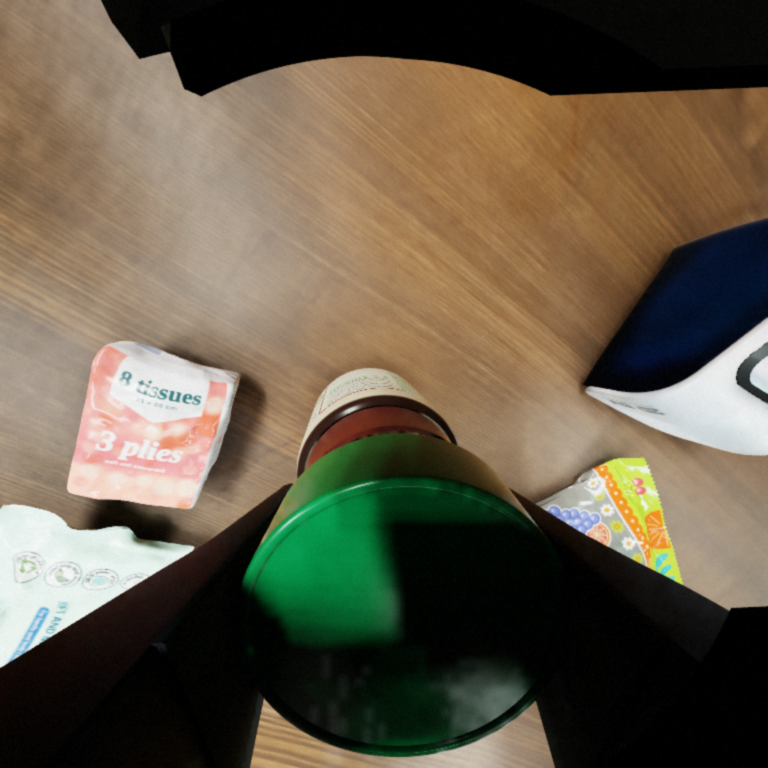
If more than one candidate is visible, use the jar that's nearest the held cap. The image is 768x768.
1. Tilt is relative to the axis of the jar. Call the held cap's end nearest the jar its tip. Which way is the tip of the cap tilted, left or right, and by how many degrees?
Right, 6 degrees

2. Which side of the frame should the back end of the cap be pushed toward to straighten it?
Right

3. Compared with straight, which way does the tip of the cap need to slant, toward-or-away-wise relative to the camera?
Toward the camera

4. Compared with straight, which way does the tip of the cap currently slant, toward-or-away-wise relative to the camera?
Away from the camera

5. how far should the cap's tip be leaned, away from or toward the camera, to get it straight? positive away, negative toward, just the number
-5°
